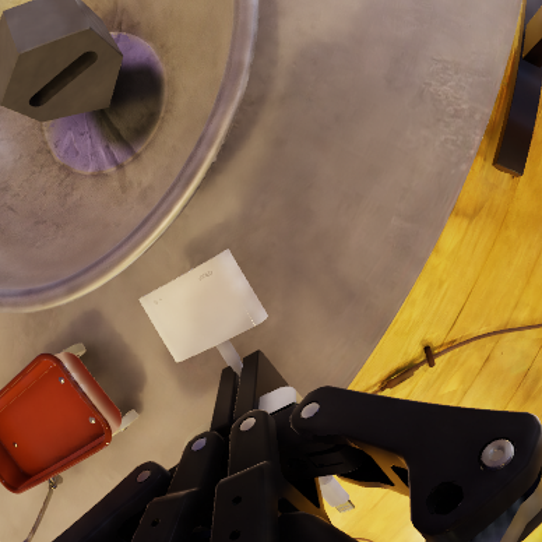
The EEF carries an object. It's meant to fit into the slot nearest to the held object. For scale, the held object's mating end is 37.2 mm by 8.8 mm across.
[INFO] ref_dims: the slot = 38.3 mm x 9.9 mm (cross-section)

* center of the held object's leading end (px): (181, 275)
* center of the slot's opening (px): (62, 79)
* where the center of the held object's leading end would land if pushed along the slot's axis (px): (71, 67)

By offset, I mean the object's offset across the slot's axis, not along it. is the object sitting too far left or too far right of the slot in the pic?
too far right

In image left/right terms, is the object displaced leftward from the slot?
No

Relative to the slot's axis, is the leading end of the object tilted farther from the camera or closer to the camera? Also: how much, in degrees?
5 degrees closer

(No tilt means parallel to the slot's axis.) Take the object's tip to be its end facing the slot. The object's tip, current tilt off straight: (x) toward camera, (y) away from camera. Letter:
x

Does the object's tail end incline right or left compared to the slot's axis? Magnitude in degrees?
0 degrees

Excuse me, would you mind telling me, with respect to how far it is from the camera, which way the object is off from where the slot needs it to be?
Too near the camera

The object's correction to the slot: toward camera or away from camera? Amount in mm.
Away from camera, 5.1 mm.
